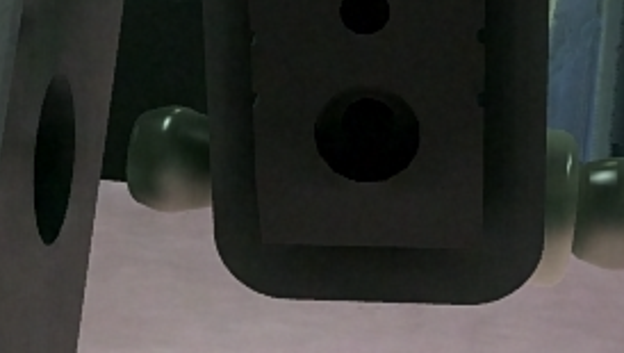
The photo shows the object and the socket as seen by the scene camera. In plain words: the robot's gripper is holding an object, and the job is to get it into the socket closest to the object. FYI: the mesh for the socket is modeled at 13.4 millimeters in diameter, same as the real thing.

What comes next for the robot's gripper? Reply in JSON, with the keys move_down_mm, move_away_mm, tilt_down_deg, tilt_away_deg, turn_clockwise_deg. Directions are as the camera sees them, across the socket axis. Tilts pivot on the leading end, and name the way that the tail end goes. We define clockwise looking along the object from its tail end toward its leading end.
{"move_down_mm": 0.6, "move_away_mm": -1.8, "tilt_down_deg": -2, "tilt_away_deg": -2, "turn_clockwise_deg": 0}
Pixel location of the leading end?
[132, 155]
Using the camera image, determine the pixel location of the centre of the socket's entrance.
[55, 158]
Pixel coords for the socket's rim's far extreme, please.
[74, 159]
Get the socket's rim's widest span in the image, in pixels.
174 px
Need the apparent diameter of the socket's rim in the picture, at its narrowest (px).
40 px
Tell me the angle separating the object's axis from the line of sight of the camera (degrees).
81.0°
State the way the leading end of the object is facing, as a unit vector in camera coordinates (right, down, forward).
[-0.97, -0.10, 0.24]
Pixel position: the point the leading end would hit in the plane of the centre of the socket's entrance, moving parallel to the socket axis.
[61, 150]
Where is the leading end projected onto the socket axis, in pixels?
[127, 163]
